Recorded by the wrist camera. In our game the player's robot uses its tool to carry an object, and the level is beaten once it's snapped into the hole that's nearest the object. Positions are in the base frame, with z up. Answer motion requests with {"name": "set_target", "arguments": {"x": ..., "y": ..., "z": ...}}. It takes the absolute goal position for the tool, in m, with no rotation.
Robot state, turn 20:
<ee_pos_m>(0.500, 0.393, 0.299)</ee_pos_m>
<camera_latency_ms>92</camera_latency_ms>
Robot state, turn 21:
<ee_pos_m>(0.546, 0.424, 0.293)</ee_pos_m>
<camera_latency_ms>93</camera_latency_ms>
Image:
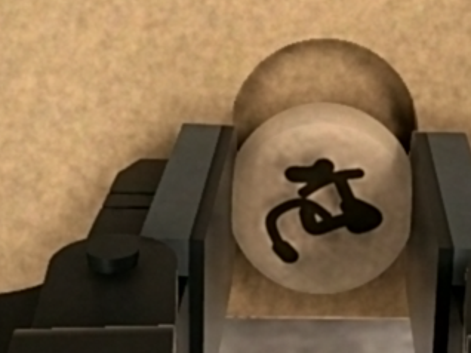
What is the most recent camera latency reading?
93 ms
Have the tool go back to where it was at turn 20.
{"name": "set_target", "arguments": {"x": 0.500, "y": 0.393, "z": 0.299}}
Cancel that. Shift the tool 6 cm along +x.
{"name": "set_target", "arguments": {"x": 0.606, "y": 0.424, "z": 0.293}}
